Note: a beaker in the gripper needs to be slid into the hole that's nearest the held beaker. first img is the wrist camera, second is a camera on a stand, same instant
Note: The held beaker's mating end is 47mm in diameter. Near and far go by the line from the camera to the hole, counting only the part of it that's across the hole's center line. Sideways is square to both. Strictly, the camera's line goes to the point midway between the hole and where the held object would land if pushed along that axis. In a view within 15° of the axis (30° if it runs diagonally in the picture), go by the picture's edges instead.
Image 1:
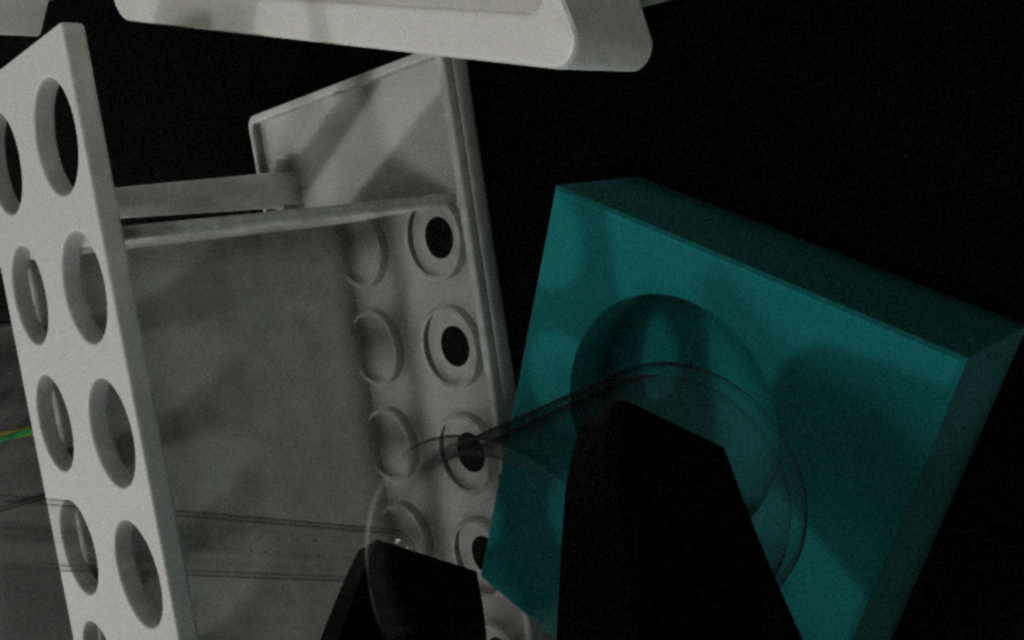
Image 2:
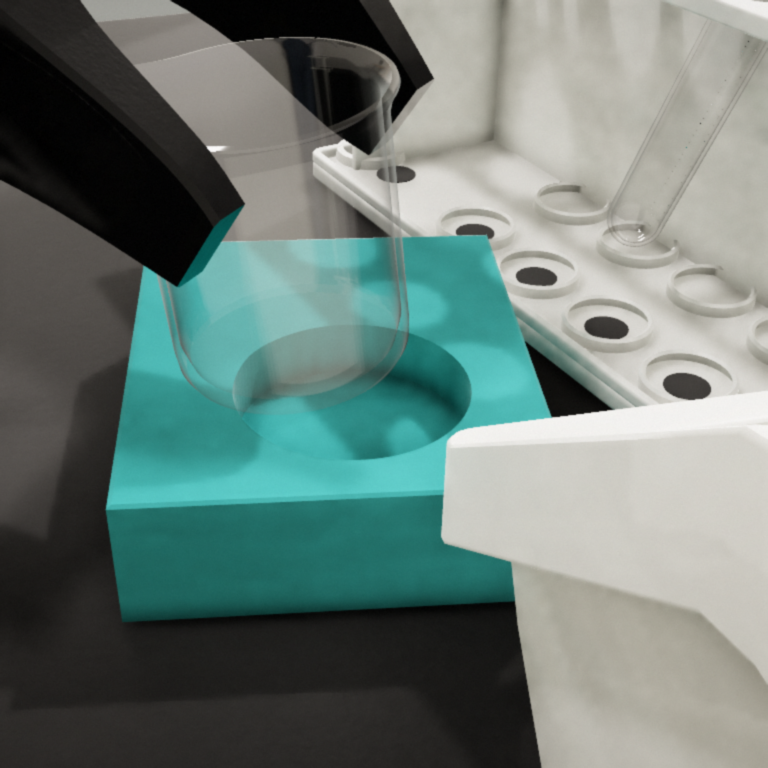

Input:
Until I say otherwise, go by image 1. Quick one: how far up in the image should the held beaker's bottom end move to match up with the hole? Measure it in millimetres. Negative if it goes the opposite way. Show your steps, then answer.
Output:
Leading end at [687, 483], hole at [664, 418]
Gap along the axis ≈ 5.5 mm
Pushed straight in, it lands at [704, 474]
Its miss has a component of 67.0 px down in the image
Scale that way ≈ 5.43 px/mm
Offset = 67.0 / 5.43 = 12.3 mm
So: 12.3
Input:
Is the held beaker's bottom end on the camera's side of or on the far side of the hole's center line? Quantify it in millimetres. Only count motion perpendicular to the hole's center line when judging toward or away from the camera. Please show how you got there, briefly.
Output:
Image 1: leading end at [687, 483], hole at [664, 418]
Image 2: leading end at [295, 349], hole at [351, 386]
Let g be the gap along the axis, d the offset away from image 1's camera, and s the offset downward in image 1
s ≈ 12.3 mm
In image 1 it looks 0.9 mm out along the axis: 0.64 g + 0.77 d - 0.04 s = 0.9
In image 2 it looks -11.5 mm across the axis (right is positive): 0.6 d - 0.8 s = -11.5
Solving: g = 5.5 mm, d = -2.8 mm
So: Camera's side, 2.8 mm
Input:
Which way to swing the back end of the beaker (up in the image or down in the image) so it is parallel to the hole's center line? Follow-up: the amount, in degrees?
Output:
Up, 4 deg
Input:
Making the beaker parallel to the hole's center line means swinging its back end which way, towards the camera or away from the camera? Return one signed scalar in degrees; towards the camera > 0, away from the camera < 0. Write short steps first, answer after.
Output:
Leading end at [687, 483]
50 mm back along its center line: [515, 602]
If it were straight, that would be at [487, 585]
The difference has a component of 17.3 px towards the camera
At about 4.28 px/mm, that's 17.3 / 4.28 = 4.0 mm
Its back end leans asin(4.0 / 50) = 5° that way, so its leading end points away from the camera
So: -5
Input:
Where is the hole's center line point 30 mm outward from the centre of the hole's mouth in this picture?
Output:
[559, 462]
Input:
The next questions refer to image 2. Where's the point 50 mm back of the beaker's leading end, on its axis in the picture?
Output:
[258, 115]
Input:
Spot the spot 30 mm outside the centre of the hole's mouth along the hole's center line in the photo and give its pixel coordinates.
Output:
[352, 253]
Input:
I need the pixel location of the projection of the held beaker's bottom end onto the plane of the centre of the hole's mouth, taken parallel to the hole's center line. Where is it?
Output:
[295, 371]
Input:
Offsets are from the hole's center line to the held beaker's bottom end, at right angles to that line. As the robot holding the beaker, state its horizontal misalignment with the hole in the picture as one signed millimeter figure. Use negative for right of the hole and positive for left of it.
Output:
+11.3 mm
